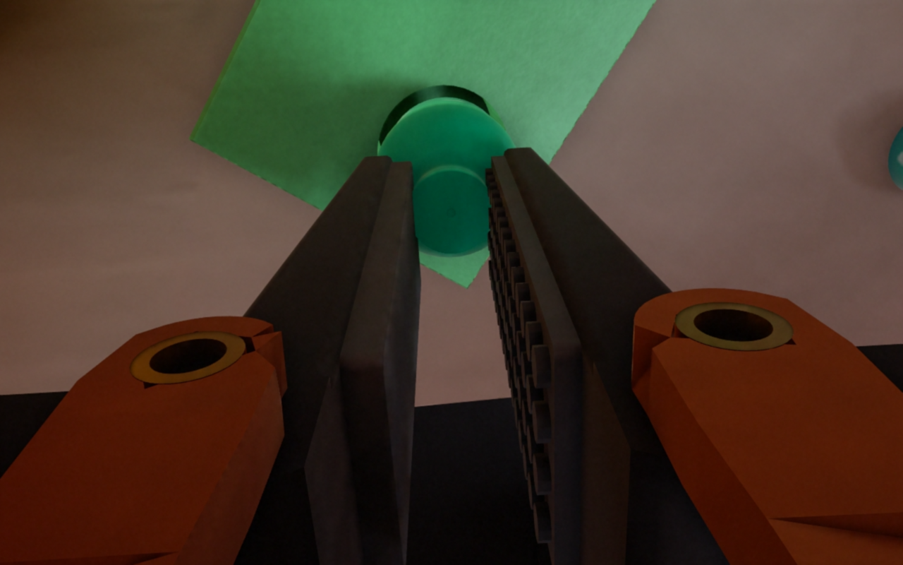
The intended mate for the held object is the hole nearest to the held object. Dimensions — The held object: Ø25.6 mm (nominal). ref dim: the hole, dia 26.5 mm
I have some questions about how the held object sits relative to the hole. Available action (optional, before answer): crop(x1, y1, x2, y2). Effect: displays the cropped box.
crop(290, 10, 540, 260)
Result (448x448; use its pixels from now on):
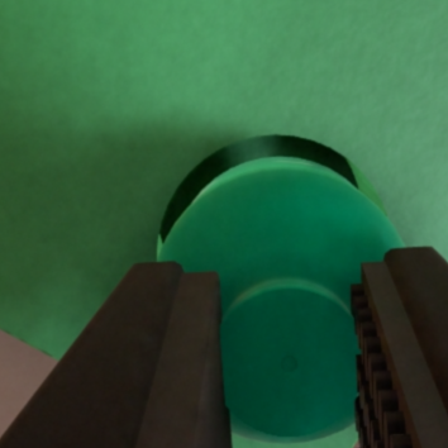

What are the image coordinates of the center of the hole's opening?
[275, 256]

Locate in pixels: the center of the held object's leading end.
[280, 264]

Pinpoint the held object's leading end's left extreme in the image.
[173, 265]

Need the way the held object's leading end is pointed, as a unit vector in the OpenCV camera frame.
[-0.03, -0.36, 0.93]

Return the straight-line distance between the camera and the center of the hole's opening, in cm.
14.6 cm

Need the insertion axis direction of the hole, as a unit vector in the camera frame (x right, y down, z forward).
[-0.09, -0.37, 0.92]

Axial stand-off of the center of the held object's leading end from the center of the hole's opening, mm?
Can't tell exactly when looking along the axis: roughly 0 to 11 mm. A look from the side would help.

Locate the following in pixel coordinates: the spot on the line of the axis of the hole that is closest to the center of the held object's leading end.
[277, 260]

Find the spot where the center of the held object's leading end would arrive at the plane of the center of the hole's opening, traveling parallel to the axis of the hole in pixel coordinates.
[278, 260]

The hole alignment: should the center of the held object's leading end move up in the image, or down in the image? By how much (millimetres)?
up, 0.5 mm

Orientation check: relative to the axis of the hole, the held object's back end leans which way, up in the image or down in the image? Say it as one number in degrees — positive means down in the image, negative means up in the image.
-1

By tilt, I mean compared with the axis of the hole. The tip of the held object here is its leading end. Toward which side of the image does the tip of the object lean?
Right
